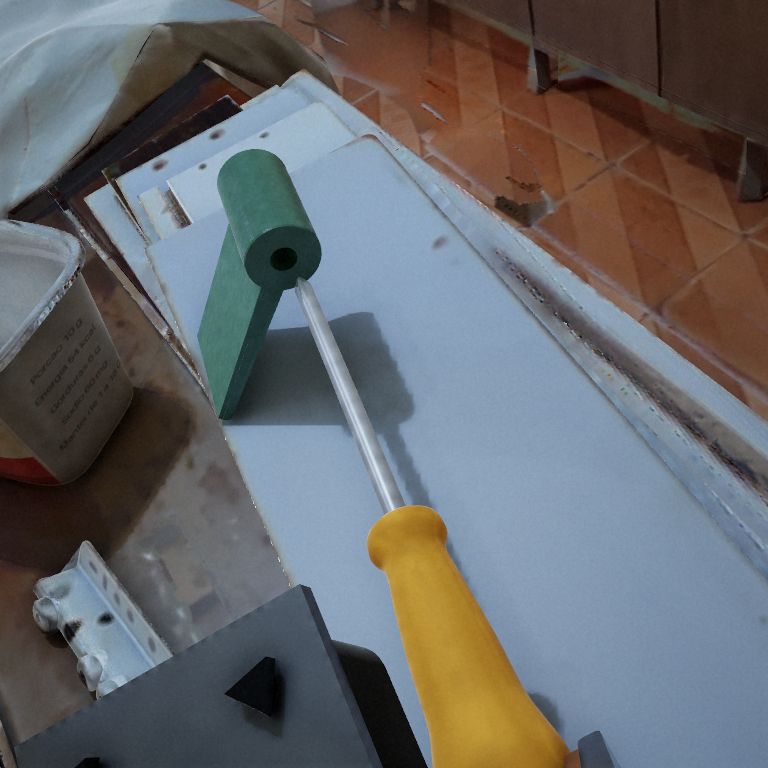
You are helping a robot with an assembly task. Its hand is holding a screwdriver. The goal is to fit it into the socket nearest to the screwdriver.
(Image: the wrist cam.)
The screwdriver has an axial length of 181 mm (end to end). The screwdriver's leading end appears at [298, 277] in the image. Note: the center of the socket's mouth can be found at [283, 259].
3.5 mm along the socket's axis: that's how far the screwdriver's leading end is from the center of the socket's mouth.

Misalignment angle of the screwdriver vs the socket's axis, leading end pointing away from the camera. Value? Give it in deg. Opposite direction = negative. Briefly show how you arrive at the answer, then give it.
Leading end at [298, 277]
50 mm back along its center line: [349, 400]
If it were straight, that would be at [349, 402]
The difference has a component of 2.2 px towards the camera
At about 2.84 px/mm, that's 2.2 / 2.84 = 0.8 mm
Its tail end leans asin(0.8 / 50) = 1° that way, so its leading end points away from the camera
Final answer: +1
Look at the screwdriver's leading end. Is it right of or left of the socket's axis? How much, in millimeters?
Right, 1.9 mm
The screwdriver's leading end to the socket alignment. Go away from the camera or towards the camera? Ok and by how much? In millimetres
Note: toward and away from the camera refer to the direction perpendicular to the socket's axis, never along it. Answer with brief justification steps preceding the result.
Leading end at [298, 277], socket at [283, 259]
Gap along the axis ≈ 3.5 mm
Pushed straight in, it lands at [295, 269]
Its miss has a component of 14.0 px away from the camera
Scale that way ≈ 2.89 px/mm
Offset = 14.0 / 2.89 = 4.8 mm
Final answer: Towards, 4.8 mm
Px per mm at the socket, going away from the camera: 2.9
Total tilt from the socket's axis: 1°
